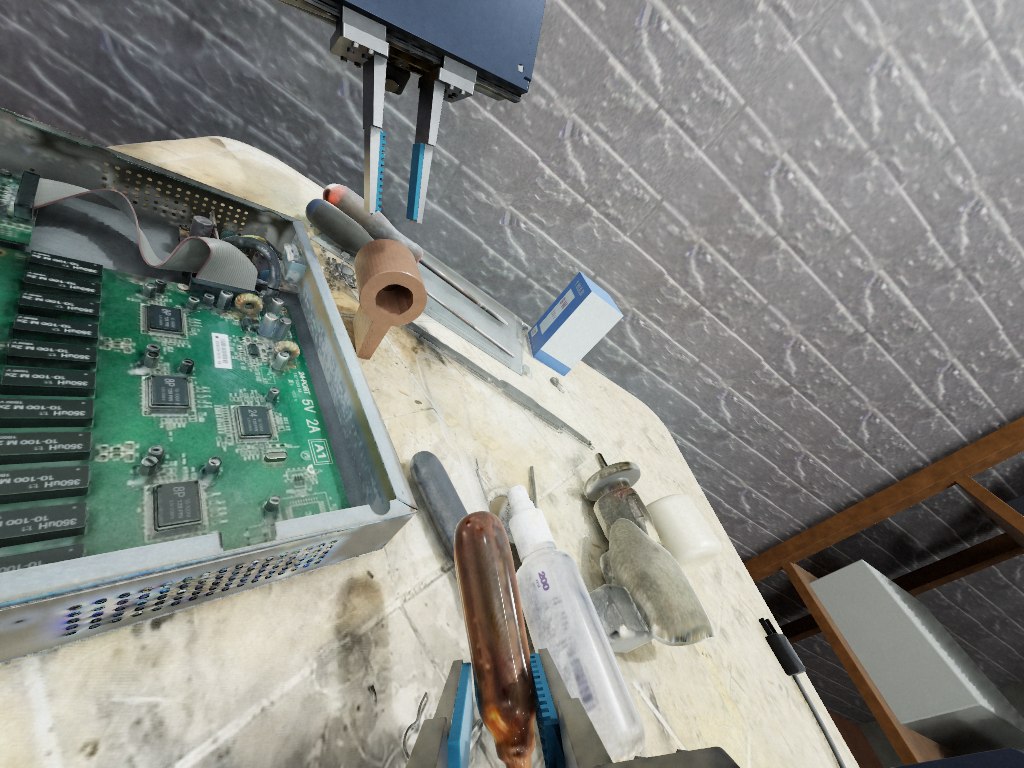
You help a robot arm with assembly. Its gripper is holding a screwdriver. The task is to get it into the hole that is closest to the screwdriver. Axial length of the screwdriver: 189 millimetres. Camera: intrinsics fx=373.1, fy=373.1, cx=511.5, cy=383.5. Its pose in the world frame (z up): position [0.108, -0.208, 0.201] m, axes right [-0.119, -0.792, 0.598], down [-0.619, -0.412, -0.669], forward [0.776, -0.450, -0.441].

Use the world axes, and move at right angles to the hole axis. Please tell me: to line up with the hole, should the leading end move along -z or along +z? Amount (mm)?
-z, 9.9 mm
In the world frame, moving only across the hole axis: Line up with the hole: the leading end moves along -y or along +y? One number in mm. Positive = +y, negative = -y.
7.0
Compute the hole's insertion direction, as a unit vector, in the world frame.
[0.96, 0.28, 0.00]
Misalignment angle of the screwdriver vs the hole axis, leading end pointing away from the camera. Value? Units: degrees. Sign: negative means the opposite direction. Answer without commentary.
-2.8
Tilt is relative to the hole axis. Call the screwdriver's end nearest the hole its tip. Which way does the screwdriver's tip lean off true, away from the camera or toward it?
Toward
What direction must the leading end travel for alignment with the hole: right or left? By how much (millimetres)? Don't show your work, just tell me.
Left, 11.9 mm
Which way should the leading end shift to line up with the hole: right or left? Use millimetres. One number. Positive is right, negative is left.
-11.9
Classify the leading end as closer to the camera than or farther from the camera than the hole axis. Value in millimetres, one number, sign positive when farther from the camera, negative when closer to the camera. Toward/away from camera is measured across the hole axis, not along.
-2.9
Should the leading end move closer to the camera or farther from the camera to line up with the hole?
Farther
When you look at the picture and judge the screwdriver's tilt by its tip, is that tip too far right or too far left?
The tip is too far right.
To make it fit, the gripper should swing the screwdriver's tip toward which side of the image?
Left
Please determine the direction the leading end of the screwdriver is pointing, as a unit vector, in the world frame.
[0.97, 0.22, 0.11]
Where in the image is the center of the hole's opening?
[394, 300]
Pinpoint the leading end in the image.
[475, 514]
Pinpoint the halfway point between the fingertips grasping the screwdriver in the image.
[502, 681]
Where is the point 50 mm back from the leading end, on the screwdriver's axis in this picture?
[497, 640]
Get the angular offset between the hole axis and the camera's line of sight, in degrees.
34.6°
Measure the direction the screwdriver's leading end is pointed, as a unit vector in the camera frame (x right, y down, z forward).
[-0.23, -0.77, 0.60]
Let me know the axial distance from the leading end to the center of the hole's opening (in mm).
183.5 mm
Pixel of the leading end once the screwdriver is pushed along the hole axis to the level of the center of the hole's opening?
[409, 294]
